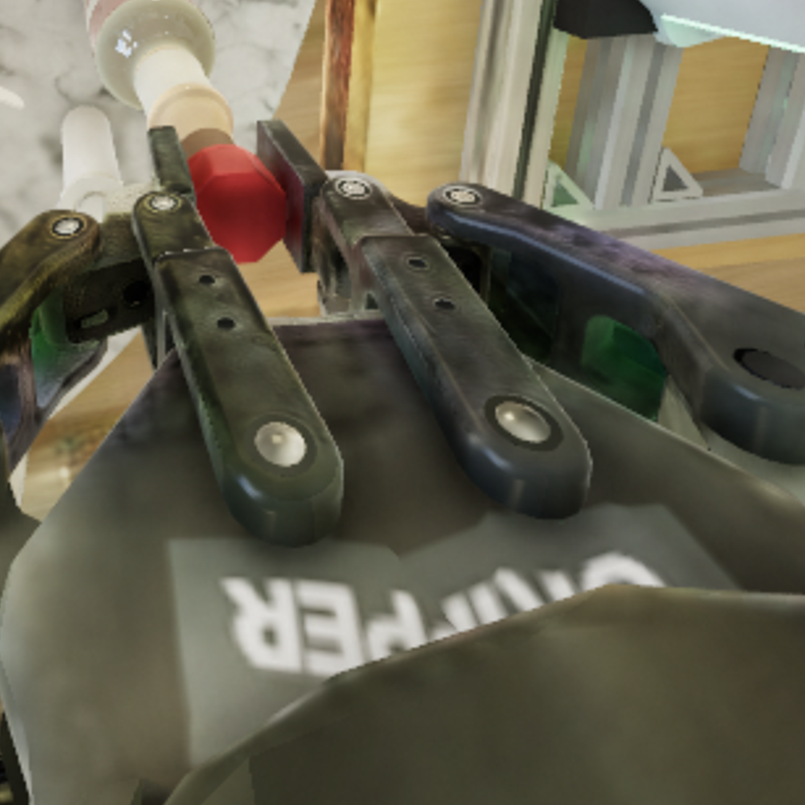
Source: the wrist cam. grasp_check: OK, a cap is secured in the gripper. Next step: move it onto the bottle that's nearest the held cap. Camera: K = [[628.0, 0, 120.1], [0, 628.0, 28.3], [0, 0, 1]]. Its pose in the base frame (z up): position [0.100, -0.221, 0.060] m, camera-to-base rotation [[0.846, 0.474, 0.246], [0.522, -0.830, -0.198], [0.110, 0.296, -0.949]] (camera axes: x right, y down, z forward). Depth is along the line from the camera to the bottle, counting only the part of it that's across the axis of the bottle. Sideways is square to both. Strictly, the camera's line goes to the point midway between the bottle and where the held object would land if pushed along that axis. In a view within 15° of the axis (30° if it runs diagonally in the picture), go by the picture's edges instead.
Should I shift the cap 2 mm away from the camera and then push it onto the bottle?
Not yet. Swing the cap's tail end 5 degrees away from the camera, pivoting on its leading end. Then make that move, and guide it straight on.
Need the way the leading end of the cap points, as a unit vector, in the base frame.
[0.08, -0.04, -1.00]
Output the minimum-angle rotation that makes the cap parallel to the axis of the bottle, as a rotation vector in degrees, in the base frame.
[2, 5, 0]
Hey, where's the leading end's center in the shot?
x=222, y=188
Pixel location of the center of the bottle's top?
x=205, y=156
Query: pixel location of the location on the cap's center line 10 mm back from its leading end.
x=231, y=208
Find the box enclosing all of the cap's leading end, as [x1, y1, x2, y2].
[174, 143, 269, 232]
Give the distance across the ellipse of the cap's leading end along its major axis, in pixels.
95 px
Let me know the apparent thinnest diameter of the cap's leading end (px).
86 px
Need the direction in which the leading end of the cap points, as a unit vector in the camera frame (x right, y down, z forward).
[-0.06, -0.22, 0.97]
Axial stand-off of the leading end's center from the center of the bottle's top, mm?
19 mm
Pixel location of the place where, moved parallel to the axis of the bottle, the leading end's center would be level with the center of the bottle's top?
x=204, y=151
